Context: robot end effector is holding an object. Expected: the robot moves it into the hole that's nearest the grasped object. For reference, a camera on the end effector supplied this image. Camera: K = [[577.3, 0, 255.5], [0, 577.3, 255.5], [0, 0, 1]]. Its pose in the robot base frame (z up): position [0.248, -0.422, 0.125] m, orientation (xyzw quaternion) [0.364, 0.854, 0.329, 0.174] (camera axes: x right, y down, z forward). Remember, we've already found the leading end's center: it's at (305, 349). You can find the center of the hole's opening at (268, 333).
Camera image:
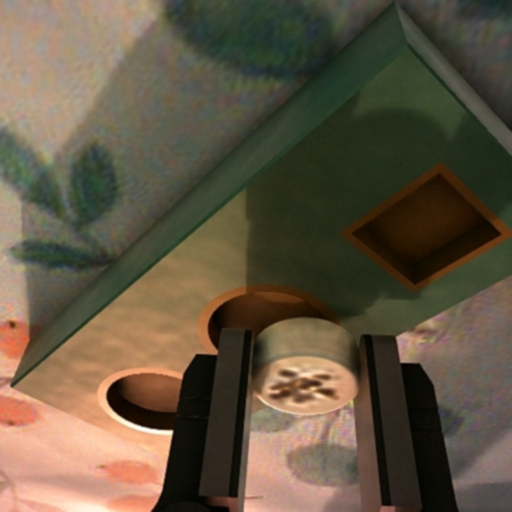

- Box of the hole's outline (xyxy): [207, 291, 329, 369]
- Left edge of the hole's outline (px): (207, 331)
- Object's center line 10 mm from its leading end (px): (305, 386)
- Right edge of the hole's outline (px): (330, 335)
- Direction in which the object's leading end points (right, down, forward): [0.06, -0.68, 0.73]
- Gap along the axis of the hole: 0.0048 m
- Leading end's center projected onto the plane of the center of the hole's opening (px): (304, 332)
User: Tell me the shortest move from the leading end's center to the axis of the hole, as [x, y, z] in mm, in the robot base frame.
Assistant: [6.4, -5.7, 0.0]
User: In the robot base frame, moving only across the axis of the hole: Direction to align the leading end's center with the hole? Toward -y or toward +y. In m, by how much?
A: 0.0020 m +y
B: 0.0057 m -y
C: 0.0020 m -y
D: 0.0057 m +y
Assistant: B
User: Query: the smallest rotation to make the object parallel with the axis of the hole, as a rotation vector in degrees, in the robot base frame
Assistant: [0, 0, 0]
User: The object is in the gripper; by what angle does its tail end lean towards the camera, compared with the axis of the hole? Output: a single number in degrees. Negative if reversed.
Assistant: 0
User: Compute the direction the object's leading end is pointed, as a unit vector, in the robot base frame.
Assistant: [0.00, 0.00, -1.00]
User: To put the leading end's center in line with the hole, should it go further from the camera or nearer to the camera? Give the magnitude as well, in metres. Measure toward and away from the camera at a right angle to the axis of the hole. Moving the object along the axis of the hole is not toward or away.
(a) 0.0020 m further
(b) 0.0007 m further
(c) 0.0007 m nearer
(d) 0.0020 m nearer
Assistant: b
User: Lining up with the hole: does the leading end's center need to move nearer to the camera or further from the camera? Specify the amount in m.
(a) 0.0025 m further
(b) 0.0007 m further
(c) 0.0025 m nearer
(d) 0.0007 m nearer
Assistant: b
